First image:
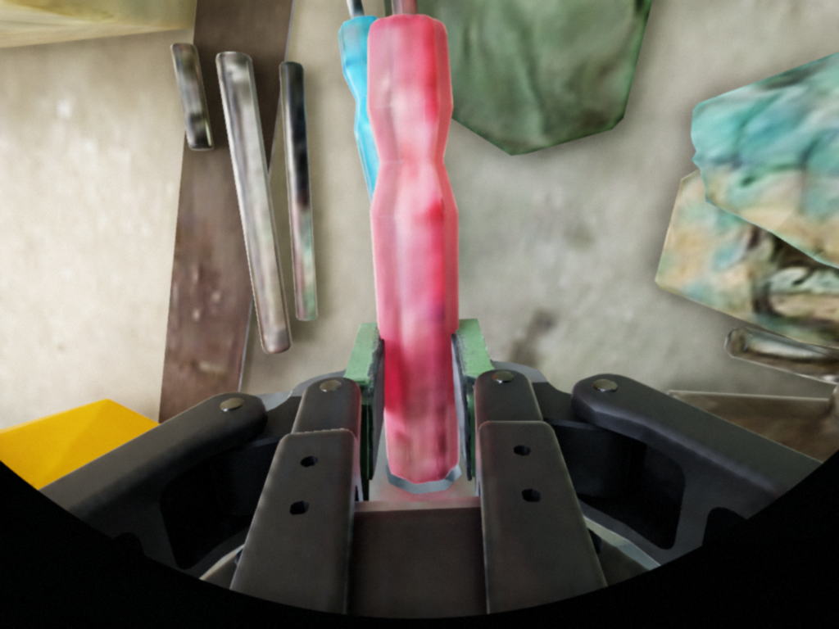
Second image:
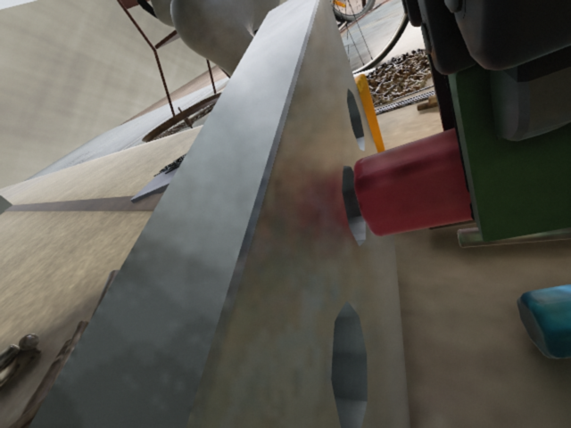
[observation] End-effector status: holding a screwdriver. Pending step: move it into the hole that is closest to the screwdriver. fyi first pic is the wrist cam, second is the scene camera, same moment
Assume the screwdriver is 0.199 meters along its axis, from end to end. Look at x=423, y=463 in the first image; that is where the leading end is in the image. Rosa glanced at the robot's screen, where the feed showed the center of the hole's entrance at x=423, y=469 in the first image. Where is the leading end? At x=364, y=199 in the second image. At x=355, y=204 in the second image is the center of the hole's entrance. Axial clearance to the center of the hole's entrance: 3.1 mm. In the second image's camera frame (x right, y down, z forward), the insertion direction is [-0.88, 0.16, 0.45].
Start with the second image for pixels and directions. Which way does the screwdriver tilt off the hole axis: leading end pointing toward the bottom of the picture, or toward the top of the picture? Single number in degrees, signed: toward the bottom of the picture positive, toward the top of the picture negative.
4
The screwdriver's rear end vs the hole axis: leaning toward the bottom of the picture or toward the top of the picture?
up
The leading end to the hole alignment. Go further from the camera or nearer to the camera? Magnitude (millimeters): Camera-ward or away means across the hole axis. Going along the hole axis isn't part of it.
1 mm further
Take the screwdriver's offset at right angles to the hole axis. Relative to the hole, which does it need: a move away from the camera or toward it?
away
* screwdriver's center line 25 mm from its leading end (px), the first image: x=419, y=395
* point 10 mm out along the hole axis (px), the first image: x=422, y=442
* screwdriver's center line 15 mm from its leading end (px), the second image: x=418, y=184
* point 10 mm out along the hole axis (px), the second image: x=389, y=198
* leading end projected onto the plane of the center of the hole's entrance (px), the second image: x=353, y=201
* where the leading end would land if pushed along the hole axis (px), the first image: x=423, y=472
